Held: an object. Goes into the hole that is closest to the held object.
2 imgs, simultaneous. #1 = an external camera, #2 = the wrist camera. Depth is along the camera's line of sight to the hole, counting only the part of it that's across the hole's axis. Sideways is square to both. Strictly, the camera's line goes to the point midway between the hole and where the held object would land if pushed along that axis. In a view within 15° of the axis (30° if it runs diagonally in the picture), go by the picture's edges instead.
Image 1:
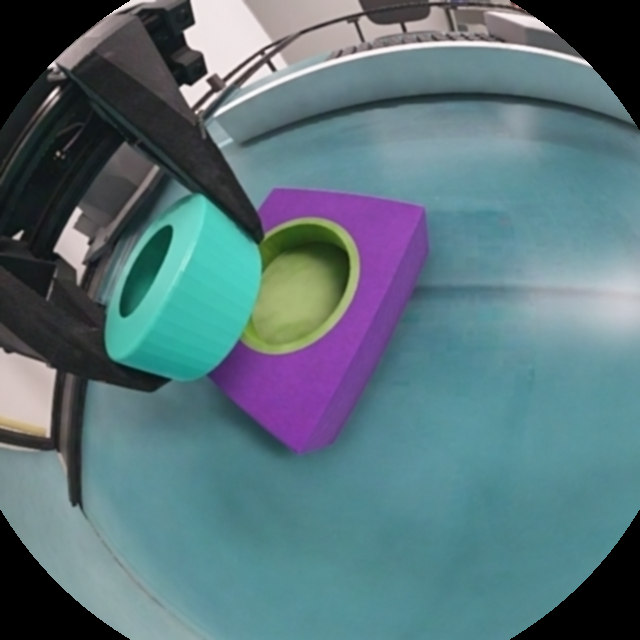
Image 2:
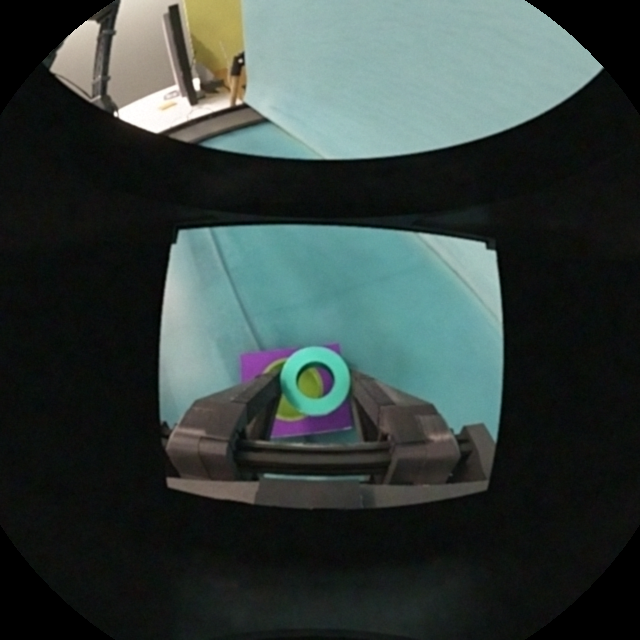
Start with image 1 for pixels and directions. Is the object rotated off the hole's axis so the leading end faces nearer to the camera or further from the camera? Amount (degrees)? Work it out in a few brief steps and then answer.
Leading end at (200, 301)
10 mm back along its center line: (171, 285)
If it were straight, that would be at (172, 286)
The difference has a component of 1.2 px further from the camera
At about 1.87 px/mm, that's 1.2 / 1.87 = 0.6 mm
Its rear end leans asin(0.6 / 10) = 3° that way, so its leading end points nearer to the camera
So: 3° nearer
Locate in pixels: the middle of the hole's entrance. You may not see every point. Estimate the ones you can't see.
(284, 278)
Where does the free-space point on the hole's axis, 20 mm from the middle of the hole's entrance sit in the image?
(247, 245)
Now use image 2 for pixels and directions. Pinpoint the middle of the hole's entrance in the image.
(290, 388)
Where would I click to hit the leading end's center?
(315, 384)
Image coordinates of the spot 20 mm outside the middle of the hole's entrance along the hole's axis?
(287, 382)
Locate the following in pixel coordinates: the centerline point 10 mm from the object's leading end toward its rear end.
(315, 382)
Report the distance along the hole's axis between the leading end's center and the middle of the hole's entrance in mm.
21.0 mm
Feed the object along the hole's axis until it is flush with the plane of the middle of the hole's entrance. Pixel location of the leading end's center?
(315, 390)
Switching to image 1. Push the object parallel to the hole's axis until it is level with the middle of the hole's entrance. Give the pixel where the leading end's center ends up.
(248, 325)
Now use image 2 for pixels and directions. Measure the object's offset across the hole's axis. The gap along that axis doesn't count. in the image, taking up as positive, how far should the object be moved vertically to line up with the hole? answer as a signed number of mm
+1.4 mm
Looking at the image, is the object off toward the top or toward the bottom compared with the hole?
It's off toward the bottom of the image.
